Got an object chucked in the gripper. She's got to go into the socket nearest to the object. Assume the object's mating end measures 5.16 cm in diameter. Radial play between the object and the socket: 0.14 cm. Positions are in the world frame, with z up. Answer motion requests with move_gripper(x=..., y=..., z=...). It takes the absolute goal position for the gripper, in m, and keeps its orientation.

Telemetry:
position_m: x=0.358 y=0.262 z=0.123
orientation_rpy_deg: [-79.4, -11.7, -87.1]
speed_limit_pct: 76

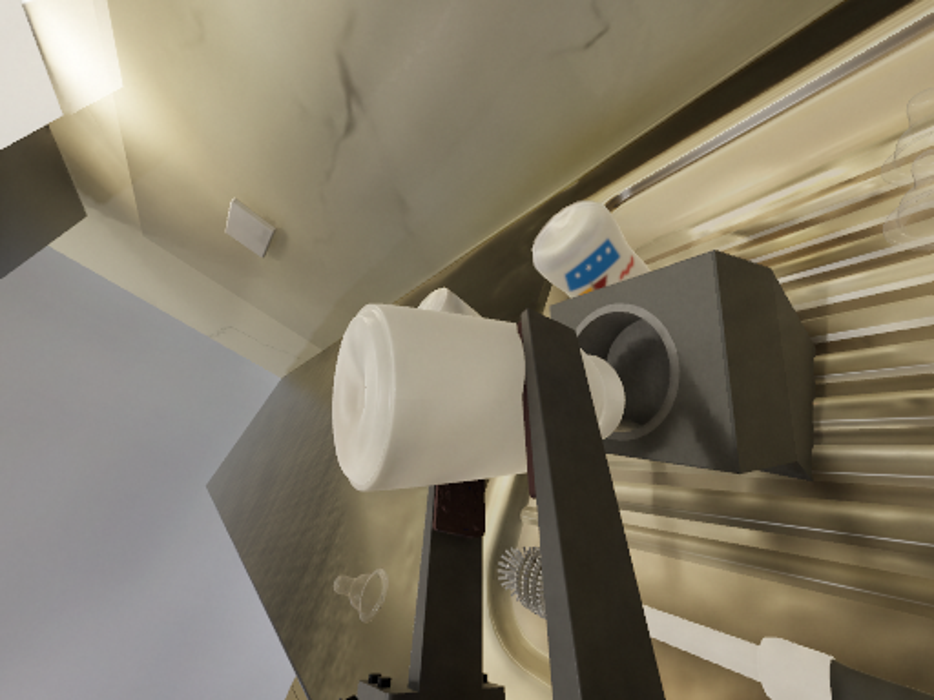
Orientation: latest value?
[-79.4, -11.7, -87.1]
